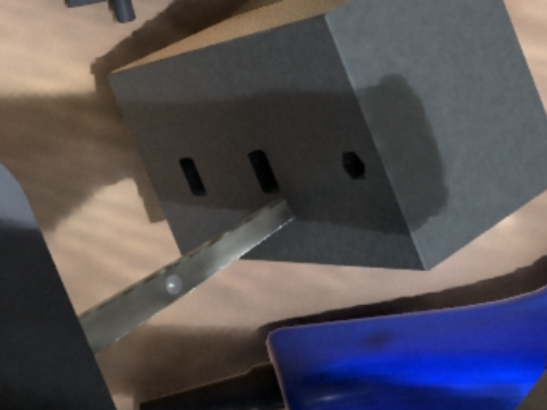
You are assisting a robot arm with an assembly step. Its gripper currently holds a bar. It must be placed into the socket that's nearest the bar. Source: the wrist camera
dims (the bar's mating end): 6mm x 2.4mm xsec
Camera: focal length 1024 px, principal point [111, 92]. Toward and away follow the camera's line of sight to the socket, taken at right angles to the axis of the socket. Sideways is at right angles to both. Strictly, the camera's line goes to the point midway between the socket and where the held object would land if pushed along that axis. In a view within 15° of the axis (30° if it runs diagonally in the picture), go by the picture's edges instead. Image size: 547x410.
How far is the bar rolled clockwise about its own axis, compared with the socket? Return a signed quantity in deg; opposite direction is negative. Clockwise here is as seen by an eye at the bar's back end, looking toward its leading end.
1.8

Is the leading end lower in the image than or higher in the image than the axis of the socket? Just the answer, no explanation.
Lower

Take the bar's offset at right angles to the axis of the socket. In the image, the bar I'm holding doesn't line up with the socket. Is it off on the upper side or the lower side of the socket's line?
lower

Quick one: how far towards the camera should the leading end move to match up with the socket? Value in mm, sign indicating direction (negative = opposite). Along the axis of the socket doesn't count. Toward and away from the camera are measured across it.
-2.9

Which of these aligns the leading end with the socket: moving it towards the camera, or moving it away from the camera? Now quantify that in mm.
Away, 2.9 mm

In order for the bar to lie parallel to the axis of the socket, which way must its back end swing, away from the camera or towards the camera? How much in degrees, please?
Away, 0.6°

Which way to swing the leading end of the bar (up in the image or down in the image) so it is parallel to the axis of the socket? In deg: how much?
Down, 1.1°
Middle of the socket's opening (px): [263, 172]
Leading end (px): [288, 207]
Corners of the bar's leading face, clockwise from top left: [280, 196], [287, 196], [296, 217], [288, 217]
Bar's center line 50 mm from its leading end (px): [96, 326]
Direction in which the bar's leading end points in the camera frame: [0.79, -0.39, 0.47]
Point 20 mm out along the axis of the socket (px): [191, 212]
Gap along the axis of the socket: 1.0 mm
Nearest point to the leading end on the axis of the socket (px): [260, 174]
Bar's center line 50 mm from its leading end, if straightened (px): [92, 322]
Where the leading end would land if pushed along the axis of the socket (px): [291, 204]
